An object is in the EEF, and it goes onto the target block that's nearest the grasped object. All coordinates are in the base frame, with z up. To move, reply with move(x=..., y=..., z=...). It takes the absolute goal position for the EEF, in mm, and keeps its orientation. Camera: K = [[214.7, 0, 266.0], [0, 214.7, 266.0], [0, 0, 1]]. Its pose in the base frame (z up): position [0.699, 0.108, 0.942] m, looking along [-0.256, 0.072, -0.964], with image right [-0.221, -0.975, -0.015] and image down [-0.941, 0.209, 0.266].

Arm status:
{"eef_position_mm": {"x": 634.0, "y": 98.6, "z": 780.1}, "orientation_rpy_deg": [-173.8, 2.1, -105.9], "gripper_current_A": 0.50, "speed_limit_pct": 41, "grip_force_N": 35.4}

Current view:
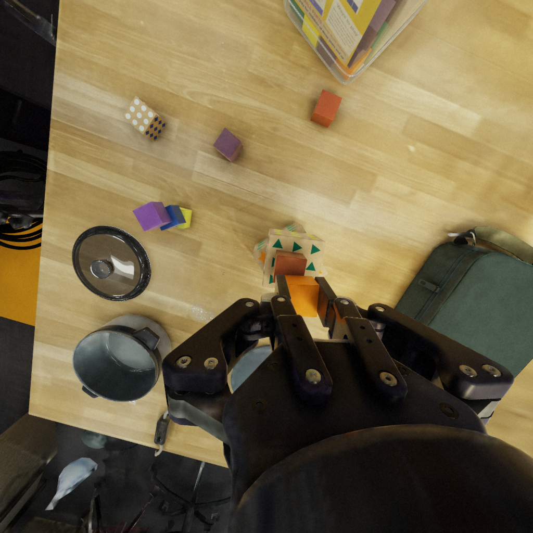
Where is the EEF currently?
{"x": 634.0, "y": 98.6, "z": 780.1}
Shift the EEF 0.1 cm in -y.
move(x=634.0, y=97.6, z=780.1)
